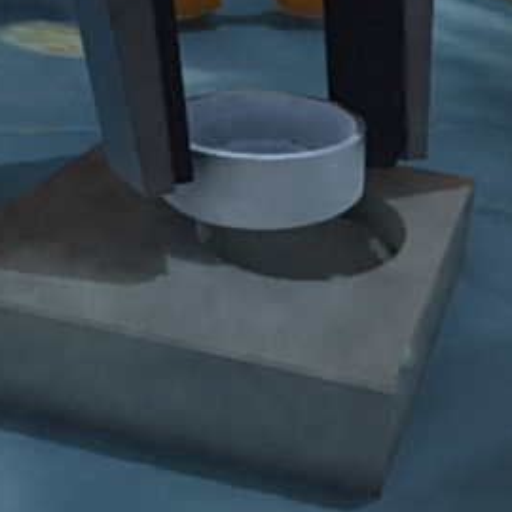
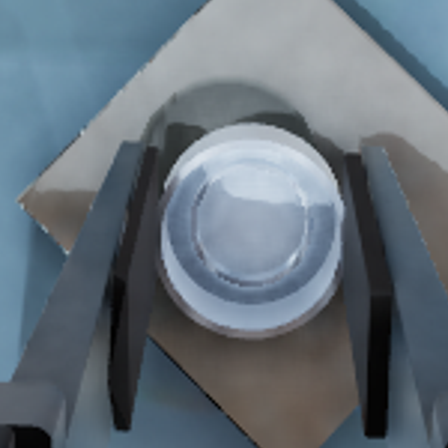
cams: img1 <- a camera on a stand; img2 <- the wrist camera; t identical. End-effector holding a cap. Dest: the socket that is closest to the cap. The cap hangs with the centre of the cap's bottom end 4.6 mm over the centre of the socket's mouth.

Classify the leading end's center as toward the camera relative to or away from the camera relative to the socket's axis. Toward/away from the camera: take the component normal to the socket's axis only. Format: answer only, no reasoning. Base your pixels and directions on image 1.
away
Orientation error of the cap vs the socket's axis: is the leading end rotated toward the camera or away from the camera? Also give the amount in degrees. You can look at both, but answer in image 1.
3° toward
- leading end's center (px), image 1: [263, 188]
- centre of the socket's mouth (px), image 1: [303, 224]
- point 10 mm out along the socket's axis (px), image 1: [305, 171]
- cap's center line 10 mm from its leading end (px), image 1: [262, 132]
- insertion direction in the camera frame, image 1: [-0.12, 0.84, 0.52]
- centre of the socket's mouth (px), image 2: [226, 172]
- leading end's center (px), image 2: [251, 215]
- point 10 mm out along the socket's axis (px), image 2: [225, 185]
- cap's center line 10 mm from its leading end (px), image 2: [251, 234]
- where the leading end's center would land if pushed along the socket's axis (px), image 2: [251, 208]
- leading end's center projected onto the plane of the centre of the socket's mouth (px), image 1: [262, 211]
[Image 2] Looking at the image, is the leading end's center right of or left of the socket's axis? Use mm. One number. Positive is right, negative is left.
4.7
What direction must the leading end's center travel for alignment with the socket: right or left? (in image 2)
left
